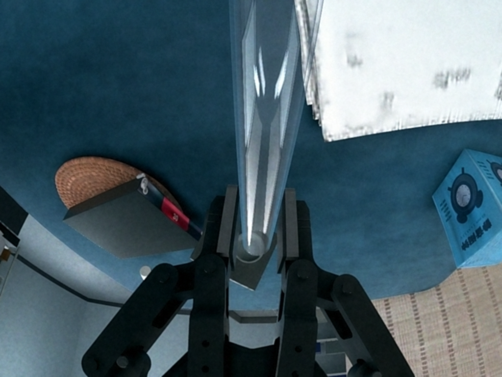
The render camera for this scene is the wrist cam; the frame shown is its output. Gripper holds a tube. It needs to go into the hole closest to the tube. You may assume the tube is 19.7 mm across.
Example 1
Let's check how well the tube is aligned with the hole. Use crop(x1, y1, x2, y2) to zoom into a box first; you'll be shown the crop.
crop(230, 180, 330, 280)
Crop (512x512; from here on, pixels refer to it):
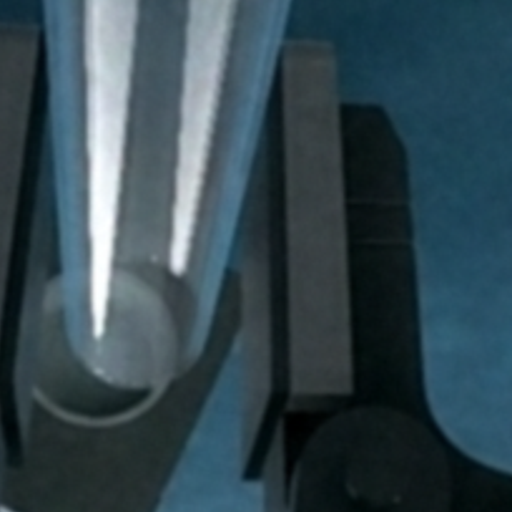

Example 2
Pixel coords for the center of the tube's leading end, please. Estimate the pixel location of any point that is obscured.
(137,321)

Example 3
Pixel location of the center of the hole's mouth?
(96,345)

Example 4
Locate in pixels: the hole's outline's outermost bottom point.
(96,418)

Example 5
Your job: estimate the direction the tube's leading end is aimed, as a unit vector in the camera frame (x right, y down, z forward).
[-0.01, 0.49, 0.87]

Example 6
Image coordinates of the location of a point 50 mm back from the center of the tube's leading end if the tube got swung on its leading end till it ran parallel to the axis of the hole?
(174,237)

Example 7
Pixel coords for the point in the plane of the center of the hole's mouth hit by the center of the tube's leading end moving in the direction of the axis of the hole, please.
(132,331)

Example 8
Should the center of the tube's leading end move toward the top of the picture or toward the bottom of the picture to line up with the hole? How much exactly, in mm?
Down, 2.1 mm

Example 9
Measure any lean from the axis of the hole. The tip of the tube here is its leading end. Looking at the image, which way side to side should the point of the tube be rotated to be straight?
Left

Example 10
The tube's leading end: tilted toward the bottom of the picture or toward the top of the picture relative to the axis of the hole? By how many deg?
Down, 8 degrees

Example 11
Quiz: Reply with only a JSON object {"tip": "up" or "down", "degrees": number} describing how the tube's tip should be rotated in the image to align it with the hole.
{"tip": "up", "degrees": 8}
